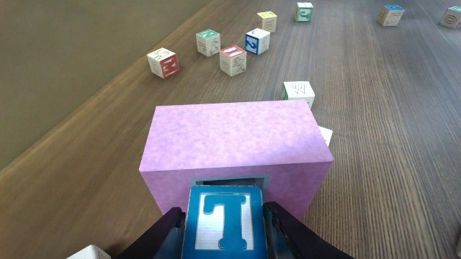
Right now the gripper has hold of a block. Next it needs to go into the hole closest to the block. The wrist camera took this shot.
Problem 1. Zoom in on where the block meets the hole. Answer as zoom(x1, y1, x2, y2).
zoom(140, 120, 270, 250)
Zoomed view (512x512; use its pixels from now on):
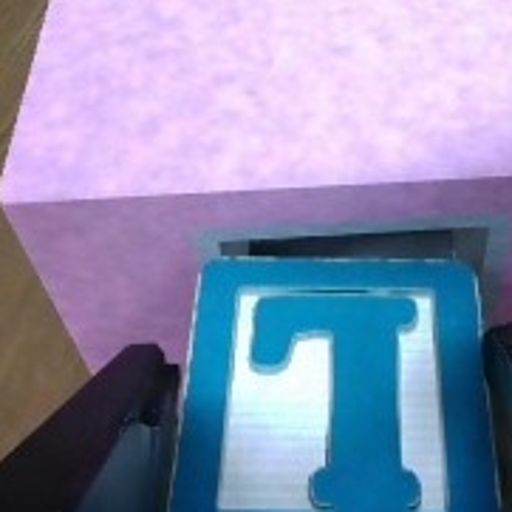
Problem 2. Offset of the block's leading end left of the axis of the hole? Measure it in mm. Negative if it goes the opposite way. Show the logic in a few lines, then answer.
Leading end at (336, 318), hole at (356, 299)
Gap along the axis ≈ 3.6 mm
Pushed straight in, it lands at (335, 291)
Its miss has a component of 20.4 px left
Scale that way ≈ 7.92 px/mm
Offset = 20.4 / 7.92 = 2.6 mm
Final answer: +2.6
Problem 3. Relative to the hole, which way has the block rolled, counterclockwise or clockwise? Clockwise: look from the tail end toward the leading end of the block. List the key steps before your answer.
Across its leading end, its midline runs from (214, 317) to (457, 320)
Matched to the hole, that would run from (215, 319) to (458, 317)
So it's rolled about 2° clockwise
Final answer: clockwise
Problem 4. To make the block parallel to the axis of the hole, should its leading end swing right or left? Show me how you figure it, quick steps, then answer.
Leading end at (336, 318)
20 mm back along its center line: (334, 496)
If it were straight, that would be at (344, 495)
The difference has a component of 10.0 px left
At about 9.39 px/mm, that's 10.0 / 9.39 = 1.1 mm
Its tail end leans asin(1.1 / 20) = 3° that way, so its leading end points right
Final answer: left
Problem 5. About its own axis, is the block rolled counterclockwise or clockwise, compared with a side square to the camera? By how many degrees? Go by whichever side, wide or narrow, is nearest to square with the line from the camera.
0°
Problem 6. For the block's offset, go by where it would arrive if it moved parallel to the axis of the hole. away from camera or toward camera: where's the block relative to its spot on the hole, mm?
toward camera, 2.2 mm
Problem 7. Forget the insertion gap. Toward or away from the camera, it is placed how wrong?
Too much toward the camera
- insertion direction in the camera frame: [-0.06, -0.71, 0.70]
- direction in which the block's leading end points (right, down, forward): [0.00, -0.72, 0.69]
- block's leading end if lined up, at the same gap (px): (357, 325)
